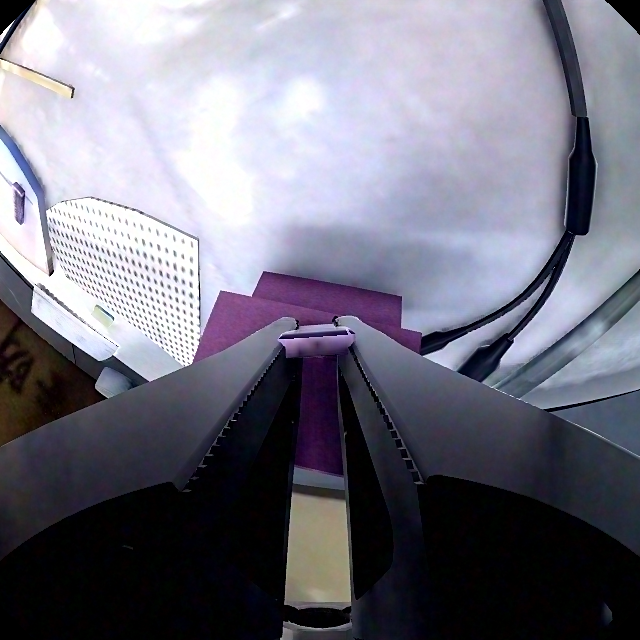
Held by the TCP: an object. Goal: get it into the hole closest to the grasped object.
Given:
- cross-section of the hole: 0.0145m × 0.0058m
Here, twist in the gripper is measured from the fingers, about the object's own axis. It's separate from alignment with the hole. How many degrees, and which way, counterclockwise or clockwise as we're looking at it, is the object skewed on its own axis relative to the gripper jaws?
4 degrees counterclockwise
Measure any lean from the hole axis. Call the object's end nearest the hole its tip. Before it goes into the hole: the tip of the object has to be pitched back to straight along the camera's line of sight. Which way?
Toward the lens
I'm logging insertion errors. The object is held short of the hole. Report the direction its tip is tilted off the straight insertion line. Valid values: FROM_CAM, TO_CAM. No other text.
FROM_CAM
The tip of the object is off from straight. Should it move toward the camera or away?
toward
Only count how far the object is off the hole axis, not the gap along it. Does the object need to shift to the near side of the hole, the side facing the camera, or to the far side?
near
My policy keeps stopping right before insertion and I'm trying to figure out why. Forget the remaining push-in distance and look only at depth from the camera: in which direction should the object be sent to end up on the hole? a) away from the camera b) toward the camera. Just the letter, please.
b
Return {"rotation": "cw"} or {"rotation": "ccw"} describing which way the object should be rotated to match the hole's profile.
{"rotation": "cw"}
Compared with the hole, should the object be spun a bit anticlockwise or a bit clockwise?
clockwise
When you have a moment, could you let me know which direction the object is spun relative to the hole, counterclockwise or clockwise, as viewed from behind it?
Counterclockwise
